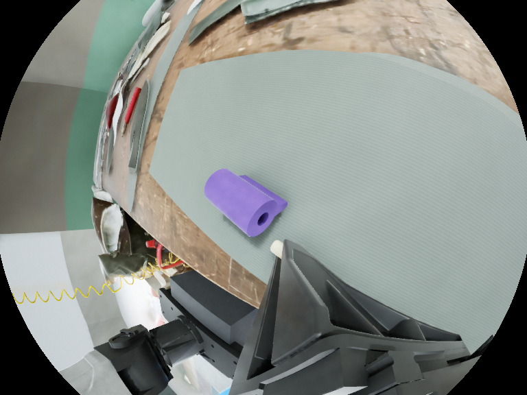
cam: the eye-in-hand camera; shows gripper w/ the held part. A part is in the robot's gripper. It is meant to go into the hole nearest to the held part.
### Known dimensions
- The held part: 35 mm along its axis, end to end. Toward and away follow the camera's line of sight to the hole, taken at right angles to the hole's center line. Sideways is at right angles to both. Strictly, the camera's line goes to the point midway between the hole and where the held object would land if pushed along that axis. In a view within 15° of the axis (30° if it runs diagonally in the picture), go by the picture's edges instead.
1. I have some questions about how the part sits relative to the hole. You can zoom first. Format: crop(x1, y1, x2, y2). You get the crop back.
crop(220, 180, 320, 280)
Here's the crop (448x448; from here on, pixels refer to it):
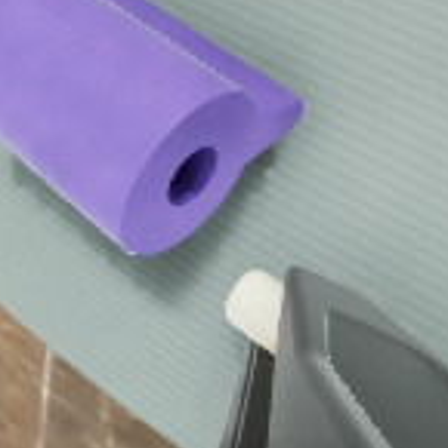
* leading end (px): (238, 288)
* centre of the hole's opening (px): (193, 176)
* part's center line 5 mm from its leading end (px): (267, 310)
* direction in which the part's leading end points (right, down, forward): [-0.73, -0.49, 0.47]
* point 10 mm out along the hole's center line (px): (249, 218)
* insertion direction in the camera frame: [-0.72, -0.49, 0.49]
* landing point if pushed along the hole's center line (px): (168, 233)
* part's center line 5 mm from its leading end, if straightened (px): (266, 310)

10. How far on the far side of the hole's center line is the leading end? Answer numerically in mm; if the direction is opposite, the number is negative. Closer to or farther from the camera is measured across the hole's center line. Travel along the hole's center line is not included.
+5.3

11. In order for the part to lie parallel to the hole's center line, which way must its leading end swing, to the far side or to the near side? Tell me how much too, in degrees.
far side, 1°

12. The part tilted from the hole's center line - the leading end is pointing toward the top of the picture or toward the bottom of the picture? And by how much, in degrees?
down, 1°
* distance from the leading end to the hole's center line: 9.7 mm
